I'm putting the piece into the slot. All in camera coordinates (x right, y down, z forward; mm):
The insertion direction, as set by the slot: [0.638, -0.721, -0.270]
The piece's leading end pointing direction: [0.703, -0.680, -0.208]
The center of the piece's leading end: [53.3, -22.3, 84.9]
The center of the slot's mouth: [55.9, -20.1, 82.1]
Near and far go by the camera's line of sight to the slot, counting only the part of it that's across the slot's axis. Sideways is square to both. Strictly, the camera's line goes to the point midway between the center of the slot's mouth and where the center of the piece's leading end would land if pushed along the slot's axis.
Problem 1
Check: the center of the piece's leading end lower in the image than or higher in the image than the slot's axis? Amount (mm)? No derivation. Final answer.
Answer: higher, 4.0 mm
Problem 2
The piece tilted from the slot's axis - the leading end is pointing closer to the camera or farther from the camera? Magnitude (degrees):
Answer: farther, 5 degrees
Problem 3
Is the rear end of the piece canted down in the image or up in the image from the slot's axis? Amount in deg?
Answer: up, 3 degrees
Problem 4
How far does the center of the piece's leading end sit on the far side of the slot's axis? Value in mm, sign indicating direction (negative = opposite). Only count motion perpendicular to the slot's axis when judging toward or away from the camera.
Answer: +1.6
